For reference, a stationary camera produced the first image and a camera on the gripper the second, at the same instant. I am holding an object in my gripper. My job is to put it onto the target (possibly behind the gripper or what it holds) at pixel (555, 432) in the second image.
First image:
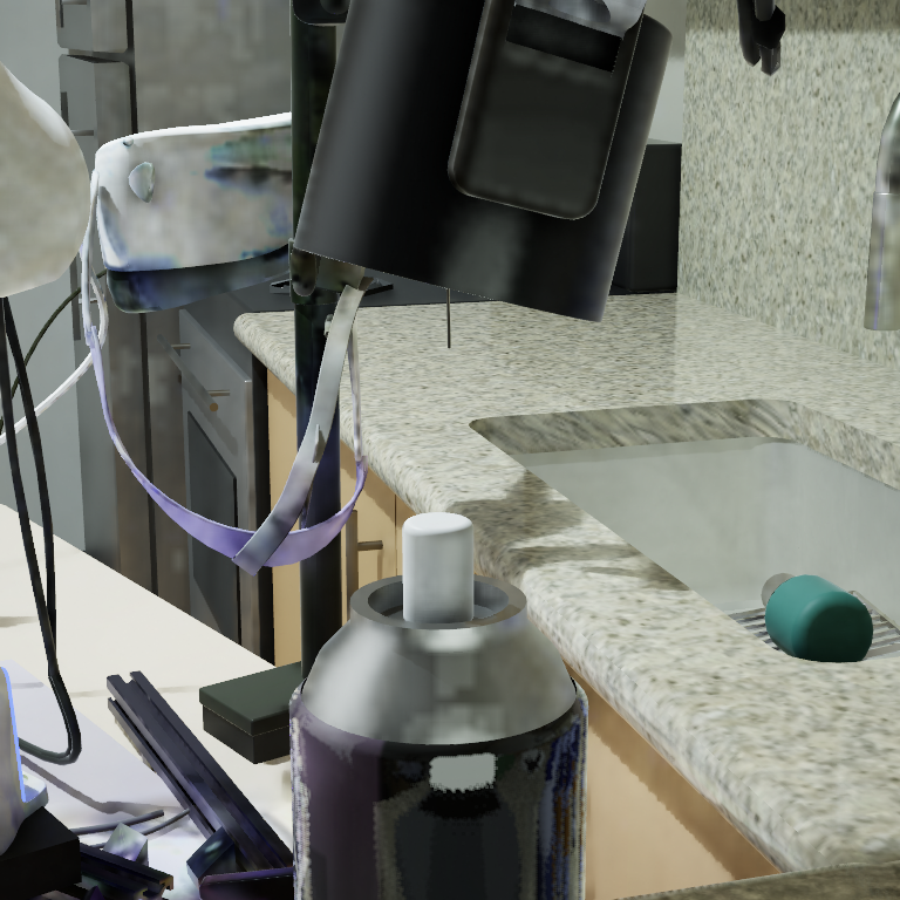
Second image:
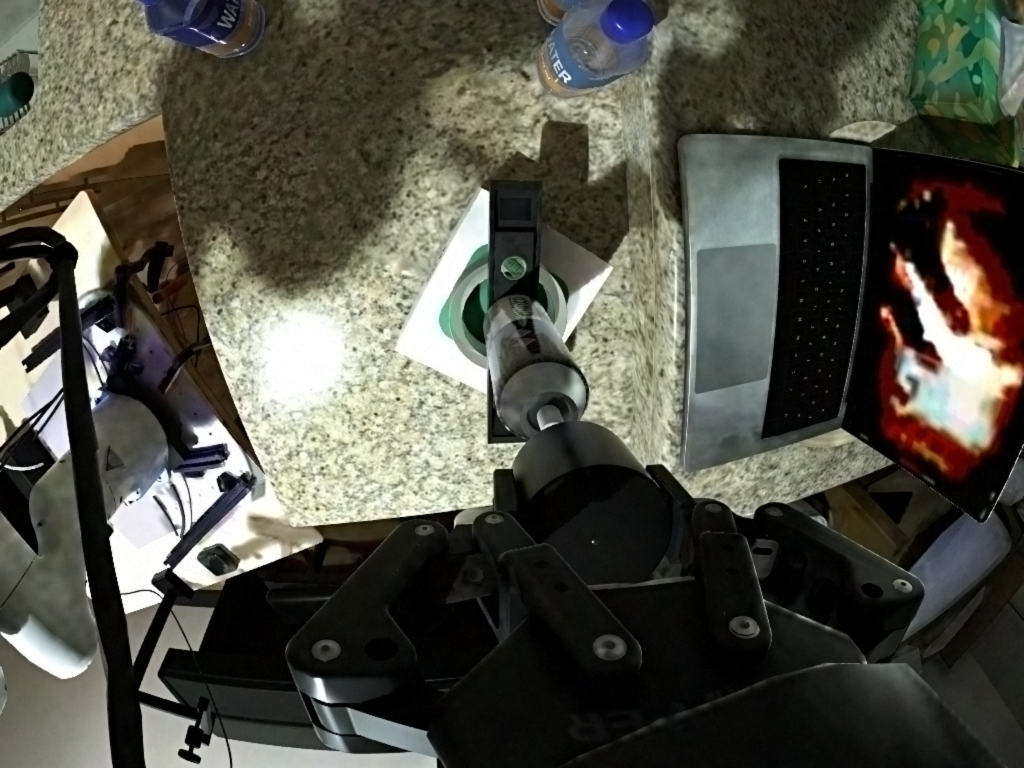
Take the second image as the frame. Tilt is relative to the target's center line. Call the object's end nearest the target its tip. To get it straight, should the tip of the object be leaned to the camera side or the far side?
Lean it 15.6° to the camera side.

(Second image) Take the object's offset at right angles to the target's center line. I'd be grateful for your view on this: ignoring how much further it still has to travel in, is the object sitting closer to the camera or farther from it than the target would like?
closer
